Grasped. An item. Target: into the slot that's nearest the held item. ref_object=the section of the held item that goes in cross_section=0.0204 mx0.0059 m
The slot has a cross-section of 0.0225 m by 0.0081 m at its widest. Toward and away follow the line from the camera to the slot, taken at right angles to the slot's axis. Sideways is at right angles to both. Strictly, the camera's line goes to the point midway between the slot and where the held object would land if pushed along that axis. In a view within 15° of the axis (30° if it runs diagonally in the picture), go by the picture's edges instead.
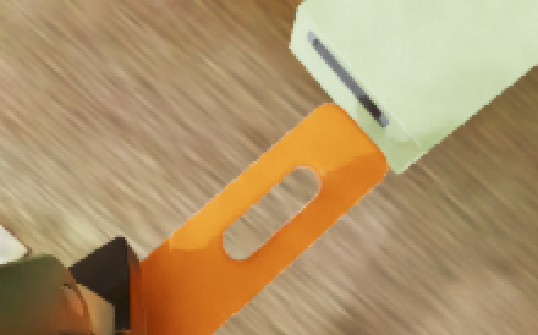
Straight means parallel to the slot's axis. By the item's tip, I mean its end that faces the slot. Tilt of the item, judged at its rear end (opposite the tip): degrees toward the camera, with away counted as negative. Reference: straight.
4.7°

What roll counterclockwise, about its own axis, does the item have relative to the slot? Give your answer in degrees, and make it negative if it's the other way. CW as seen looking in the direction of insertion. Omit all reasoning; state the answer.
-6.1

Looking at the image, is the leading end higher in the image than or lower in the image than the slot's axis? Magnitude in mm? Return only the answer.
11.1 mm lower

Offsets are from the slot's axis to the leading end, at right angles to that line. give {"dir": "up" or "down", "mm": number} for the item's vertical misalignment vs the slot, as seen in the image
{"dir": "down", "mm": 11.1}

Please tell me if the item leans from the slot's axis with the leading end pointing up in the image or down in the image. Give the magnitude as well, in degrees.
3.5° up

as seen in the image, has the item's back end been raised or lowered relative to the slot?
it's been lowered.

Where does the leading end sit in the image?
[361, 131]

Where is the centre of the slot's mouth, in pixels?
[346, 78]

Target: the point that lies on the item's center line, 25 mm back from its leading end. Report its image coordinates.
[278, 206]

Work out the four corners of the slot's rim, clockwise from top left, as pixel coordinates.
[315, 35], [383, 113], [377, 121], [312, 46]

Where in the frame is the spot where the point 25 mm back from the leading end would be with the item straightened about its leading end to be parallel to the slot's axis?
[272, 201]

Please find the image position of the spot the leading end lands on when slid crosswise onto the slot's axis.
[327, 93]

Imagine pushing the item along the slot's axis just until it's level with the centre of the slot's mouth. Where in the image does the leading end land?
[381, 116]
